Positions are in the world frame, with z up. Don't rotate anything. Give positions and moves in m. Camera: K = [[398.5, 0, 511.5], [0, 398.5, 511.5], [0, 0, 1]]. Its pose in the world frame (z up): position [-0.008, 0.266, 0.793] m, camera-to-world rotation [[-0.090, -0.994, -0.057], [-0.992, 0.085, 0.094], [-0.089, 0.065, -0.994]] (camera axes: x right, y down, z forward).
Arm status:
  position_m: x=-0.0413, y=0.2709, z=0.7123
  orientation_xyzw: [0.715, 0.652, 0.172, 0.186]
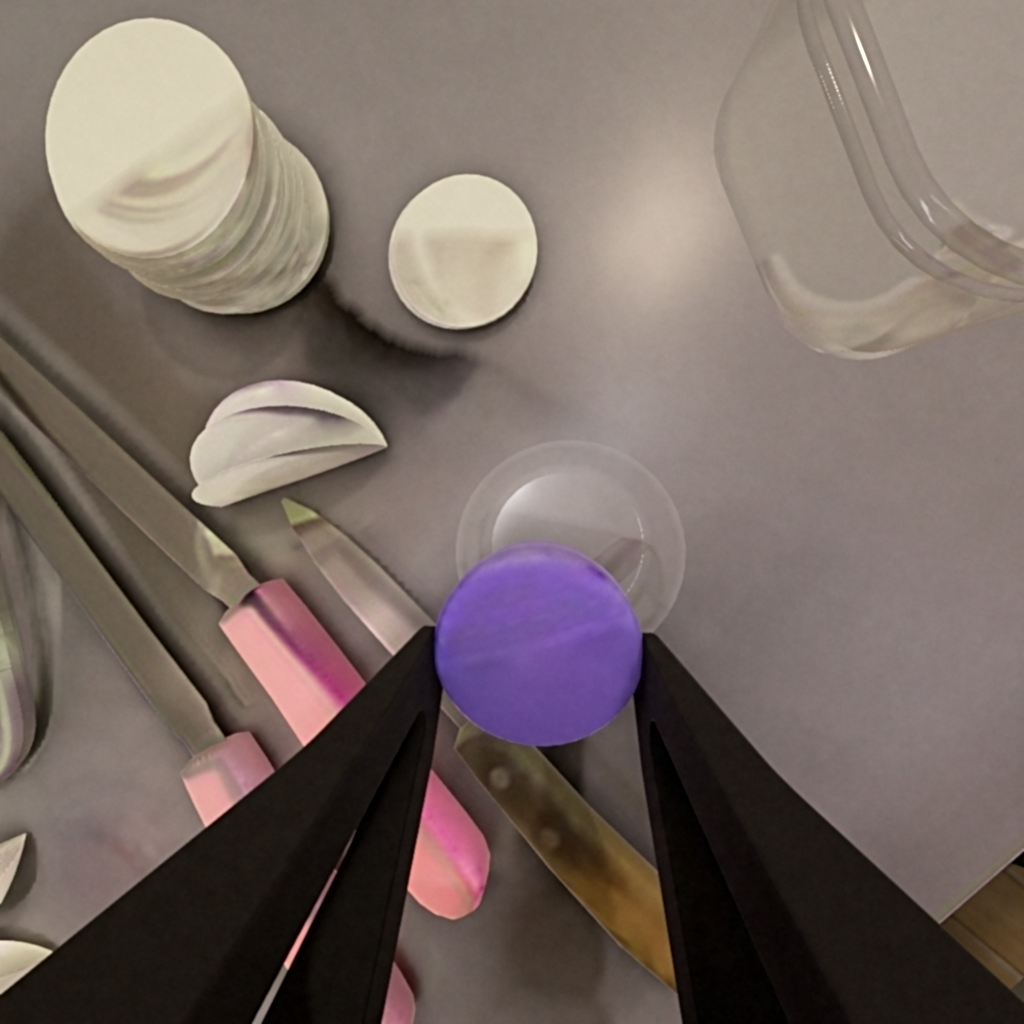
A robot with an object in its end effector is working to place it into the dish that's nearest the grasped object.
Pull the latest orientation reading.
[0.715, 0.652, 0.172, 0.186]

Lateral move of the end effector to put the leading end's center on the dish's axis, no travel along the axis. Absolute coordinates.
x=-0.0295, y=0.2623, z=0.7123
